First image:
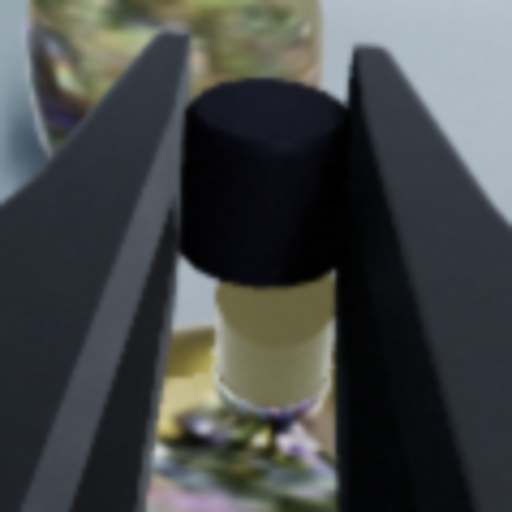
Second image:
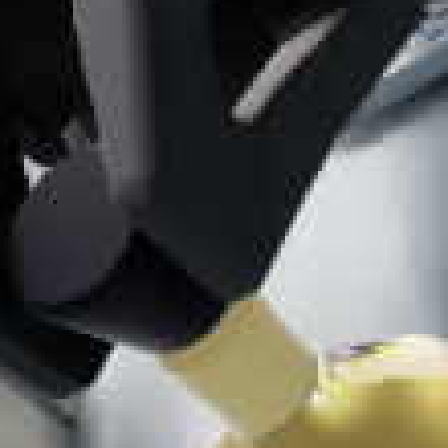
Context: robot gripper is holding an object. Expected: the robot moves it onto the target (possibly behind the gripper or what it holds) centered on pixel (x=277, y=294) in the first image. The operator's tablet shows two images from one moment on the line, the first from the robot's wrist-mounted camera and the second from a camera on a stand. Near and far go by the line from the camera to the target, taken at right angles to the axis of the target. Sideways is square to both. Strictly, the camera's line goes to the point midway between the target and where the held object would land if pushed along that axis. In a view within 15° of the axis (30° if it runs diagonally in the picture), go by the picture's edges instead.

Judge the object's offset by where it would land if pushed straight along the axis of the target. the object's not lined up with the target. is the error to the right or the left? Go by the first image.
to the left
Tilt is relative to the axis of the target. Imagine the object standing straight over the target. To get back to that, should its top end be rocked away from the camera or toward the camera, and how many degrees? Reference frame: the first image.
Toward the camera, 24 degrees.
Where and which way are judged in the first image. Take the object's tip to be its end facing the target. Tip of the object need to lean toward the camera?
No
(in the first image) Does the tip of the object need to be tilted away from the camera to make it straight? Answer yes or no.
yes
